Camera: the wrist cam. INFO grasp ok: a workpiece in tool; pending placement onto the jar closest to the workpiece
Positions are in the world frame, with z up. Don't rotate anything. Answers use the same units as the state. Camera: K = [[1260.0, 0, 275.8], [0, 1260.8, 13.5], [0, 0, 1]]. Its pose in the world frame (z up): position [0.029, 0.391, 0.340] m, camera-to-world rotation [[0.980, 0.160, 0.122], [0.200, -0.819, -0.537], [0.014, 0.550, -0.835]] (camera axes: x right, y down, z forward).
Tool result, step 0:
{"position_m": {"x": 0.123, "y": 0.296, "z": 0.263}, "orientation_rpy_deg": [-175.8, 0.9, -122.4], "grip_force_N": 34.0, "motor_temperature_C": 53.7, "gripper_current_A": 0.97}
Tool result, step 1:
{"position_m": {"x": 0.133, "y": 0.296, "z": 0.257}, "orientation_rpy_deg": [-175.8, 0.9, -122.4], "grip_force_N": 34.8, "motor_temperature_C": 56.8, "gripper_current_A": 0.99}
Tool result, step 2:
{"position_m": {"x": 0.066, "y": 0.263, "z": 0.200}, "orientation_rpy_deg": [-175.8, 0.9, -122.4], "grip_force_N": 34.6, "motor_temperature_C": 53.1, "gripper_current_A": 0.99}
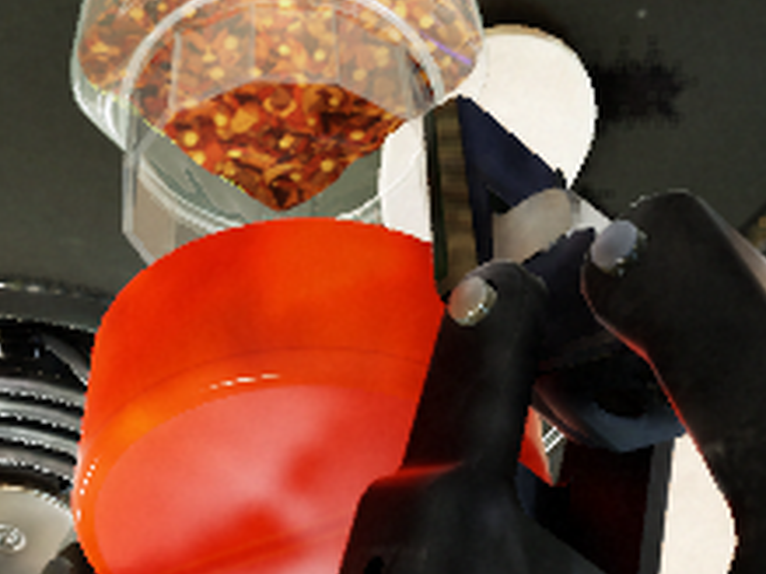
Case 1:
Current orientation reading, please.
[-175.8, 0.9, -122.4]
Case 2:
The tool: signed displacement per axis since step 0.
{"x": -0.057, "y": -0.033, "z": -0.063}
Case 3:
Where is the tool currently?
{"x": 0.066, "y": 0.263, "z": 0.200}
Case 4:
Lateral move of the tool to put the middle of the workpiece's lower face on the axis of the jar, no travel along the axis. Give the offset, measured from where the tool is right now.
{"x": -0.002, "y": 0.000, "z": 0.000}
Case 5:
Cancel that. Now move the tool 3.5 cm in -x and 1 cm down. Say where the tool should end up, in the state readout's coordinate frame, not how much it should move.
{"x": 0.031, "y": 0.263, "z": 0.190}
